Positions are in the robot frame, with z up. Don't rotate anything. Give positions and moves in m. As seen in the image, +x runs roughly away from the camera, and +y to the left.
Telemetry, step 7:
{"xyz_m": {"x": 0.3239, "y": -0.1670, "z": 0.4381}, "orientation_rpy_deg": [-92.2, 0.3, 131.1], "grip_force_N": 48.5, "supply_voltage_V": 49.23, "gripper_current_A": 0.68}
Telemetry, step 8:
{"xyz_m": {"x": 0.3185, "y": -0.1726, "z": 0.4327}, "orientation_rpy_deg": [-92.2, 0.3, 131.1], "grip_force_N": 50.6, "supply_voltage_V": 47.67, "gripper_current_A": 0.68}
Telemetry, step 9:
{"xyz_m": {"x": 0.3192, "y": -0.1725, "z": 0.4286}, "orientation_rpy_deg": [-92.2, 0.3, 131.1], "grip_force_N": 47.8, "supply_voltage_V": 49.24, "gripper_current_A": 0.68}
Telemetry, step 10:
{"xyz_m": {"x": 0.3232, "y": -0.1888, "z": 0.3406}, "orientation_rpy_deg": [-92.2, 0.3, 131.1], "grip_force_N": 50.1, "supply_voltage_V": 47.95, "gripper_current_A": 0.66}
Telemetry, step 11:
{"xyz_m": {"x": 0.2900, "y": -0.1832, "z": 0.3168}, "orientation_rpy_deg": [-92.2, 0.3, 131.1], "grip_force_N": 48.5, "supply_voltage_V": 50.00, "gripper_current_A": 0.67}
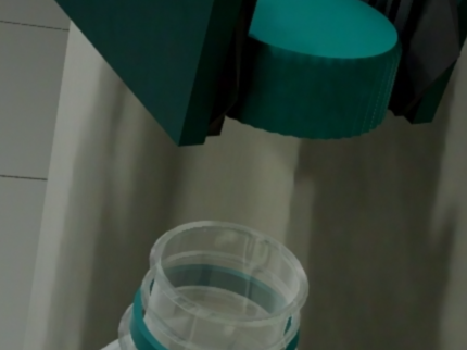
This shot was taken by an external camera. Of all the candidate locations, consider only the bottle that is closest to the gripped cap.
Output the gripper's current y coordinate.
-0.1832

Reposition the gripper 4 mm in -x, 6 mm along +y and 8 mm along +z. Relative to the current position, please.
{"x": -0.0040, "y": 0.0060, "z": 0.0080}

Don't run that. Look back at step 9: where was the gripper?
{"x": 0.3192, "y": -0.1725, "z": 0.4286}

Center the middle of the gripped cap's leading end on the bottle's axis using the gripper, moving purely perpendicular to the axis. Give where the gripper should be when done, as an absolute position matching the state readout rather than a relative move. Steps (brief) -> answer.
Now at {"x": 0.2900, "y": -0.1832, "z": 0.3168}
Move by {"x": 0.0004, "y": 0.0004, "z": 0.0000}
x: 0.2900 + 0.0004 = 0.2904
y: -0.1832 + 0.0004 = -0.1828
z: 0.3168 + 0.0000 = 0.3168
So: {"x": 0.2904, "y": -0.1828, "z": 0.3168}
